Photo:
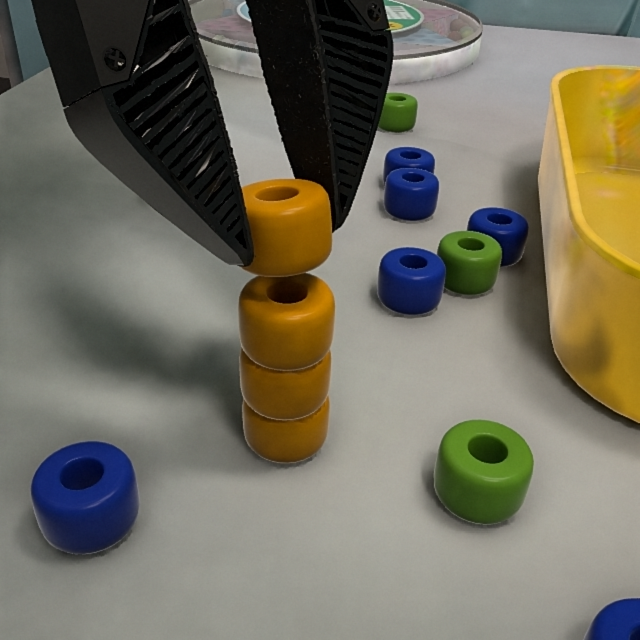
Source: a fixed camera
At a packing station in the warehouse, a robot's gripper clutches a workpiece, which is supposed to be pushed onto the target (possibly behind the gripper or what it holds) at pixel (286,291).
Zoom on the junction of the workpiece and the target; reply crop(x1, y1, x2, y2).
crop(160, 150, 370, 360)
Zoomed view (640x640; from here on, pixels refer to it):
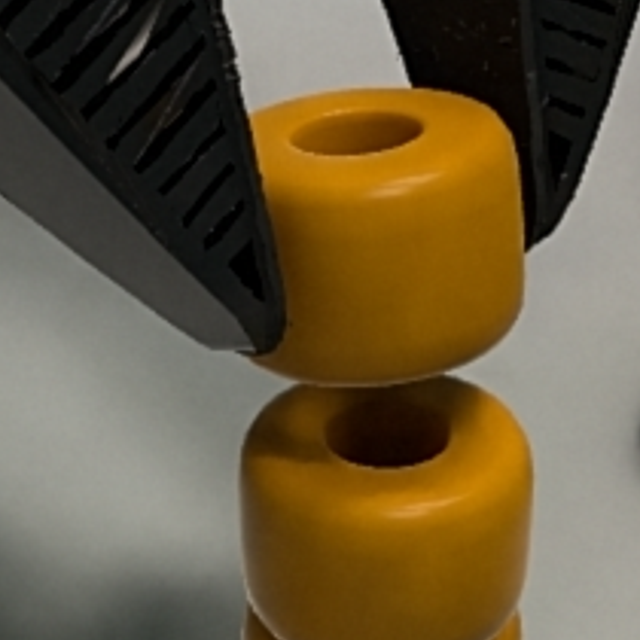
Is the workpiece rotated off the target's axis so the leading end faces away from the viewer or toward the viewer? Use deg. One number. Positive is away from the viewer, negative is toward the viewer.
-6
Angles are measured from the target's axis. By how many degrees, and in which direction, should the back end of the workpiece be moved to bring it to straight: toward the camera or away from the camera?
6°, toward the camera
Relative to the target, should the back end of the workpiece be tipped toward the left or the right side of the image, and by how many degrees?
Toward the right side, 6 degrees
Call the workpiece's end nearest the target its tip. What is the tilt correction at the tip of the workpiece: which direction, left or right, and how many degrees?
Left, 6°
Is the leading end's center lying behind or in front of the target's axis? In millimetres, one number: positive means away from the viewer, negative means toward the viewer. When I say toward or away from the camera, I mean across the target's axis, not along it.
2
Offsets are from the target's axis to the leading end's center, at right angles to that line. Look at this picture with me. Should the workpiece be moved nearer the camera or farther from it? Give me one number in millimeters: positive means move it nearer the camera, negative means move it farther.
+2 mm
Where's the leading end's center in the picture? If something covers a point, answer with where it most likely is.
[376, 330]
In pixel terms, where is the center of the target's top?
[386, 431]
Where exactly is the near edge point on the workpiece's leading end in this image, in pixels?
[373, 394]
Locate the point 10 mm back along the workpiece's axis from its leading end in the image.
[365, 228]
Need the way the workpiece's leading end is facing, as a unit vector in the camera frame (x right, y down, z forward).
[0.07, 0.87, 0.50]
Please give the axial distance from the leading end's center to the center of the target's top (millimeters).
10
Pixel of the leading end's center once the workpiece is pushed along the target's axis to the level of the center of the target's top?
[375, 419]
